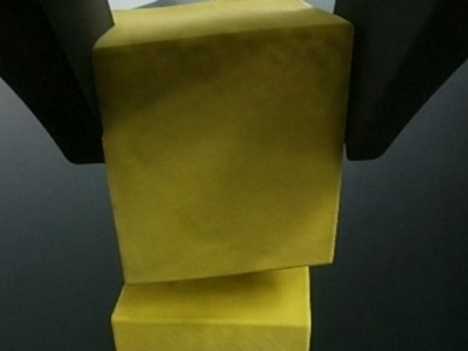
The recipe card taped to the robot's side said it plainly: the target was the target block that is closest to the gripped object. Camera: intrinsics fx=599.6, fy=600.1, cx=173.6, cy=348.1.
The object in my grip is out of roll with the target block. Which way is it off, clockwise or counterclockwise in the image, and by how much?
Counterclockwise, by 14°.

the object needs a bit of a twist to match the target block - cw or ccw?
cw

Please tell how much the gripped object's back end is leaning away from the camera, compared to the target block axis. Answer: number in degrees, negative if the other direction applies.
0

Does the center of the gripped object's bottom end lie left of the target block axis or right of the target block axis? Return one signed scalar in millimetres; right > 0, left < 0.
0.1

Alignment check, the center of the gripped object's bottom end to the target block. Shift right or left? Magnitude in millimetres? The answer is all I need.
Left, 0.1 mm

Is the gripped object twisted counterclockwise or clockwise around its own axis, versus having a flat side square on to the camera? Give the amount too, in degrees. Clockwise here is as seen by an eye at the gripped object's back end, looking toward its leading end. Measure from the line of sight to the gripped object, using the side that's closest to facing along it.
Counterclockwise, 7 degrees

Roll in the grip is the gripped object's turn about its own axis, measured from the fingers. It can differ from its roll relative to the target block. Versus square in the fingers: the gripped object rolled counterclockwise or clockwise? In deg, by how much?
Counterclockwise, 7 degrees

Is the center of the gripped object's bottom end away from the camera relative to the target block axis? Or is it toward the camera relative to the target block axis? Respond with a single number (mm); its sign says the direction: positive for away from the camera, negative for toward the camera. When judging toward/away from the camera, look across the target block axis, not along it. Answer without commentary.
-0.3
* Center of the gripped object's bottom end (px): (215, 229)
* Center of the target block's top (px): (216, 268)
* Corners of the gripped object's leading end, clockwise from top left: (121, 201), (285, 184), (336, 266), (124, 288)
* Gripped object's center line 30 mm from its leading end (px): (209, 48)
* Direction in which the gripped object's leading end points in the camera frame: [0.07, 0.80, 0.60]
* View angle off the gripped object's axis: 64 degrees
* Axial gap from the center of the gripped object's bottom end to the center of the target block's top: 8.1 mm
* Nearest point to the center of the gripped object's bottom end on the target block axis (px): (215, 229)
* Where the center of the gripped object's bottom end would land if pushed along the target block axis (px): (216, 269)
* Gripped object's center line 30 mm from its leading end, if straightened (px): (209, 48)
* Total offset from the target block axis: 0.3 mm
